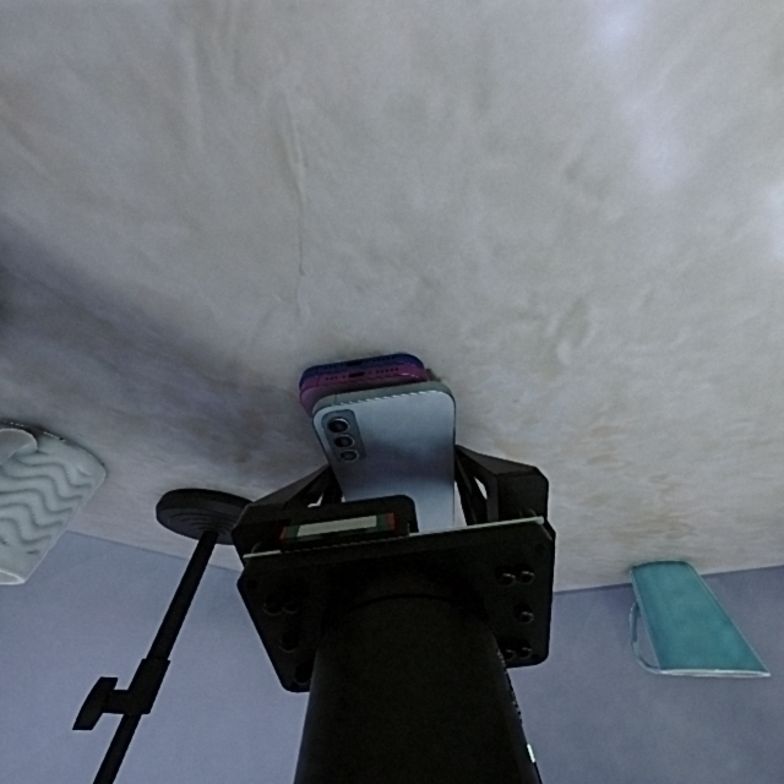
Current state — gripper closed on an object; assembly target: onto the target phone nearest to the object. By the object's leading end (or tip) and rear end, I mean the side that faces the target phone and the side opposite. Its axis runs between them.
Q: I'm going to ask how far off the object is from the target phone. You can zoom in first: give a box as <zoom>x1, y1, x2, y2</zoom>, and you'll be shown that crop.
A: <zoom>270, 290, 550, 570</zoom>
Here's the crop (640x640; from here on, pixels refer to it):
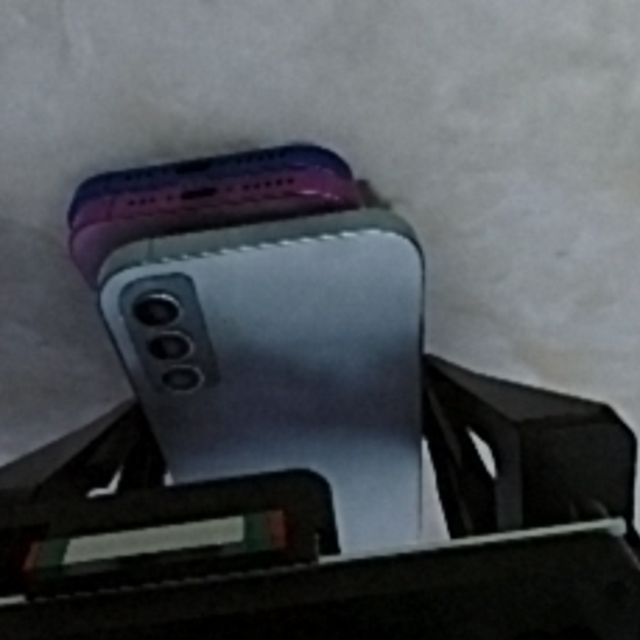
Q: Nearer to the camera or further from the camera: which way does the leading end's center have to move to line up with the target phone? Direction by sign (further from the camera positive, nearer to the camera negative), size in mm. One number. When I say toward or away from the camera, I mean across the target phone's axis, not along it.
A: +1.0
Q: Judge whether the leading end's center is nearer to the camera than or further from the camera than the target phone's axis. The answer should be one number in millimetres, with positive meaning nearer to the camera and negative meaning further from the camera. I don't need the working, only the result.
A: +1.0
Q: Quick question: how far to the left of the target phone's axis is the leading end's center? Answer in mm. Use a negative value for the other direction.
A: -5.7
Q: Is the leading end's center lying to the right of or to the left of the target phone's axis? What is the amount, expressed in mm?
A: right, 5.7 mm
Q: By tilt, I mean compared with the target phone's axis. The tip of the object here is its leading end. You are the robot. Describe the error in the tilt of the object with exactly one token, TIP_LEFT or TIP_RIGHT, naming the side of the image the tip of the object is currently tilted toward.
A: TIP_LEFT
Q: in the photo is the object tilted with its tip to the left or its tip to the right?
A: left
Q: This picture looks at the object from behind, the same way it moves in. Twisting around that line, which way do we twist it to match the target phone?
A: Counterclockwise.
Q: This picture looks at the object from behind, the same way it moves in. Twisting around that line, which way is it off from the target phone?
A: Clockwise.
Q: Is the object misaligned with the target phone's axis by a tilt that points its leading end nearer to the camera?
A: no
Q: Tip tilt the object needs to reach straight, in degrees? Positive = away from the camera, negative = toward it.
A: -6°
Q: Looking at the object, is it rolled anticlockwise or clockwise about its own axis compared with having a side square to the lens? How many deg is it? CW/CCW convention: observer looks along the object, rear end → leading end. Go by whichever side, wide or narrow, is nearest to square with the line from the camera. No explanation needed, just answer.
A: anticlockwise, 4°
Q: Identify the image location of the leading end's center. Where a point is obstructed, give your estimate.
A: (290, 420)
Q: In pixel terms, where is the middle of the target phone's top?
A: (272, 384)
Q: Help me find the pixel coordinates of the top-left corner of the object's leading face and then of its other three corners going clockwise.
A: (84, 245), (418, 198), (416, 527), (213, 553)
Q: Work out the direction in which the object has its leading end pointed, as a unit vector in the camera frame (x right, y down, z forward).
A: [-0.07, -0.65, 0.75]
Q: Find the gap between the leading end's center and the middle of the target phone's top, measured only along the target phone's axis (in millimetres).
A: 11.7 mm
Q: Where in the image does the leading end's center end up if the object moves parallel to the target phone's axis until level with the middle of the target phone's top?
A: (291, 383)
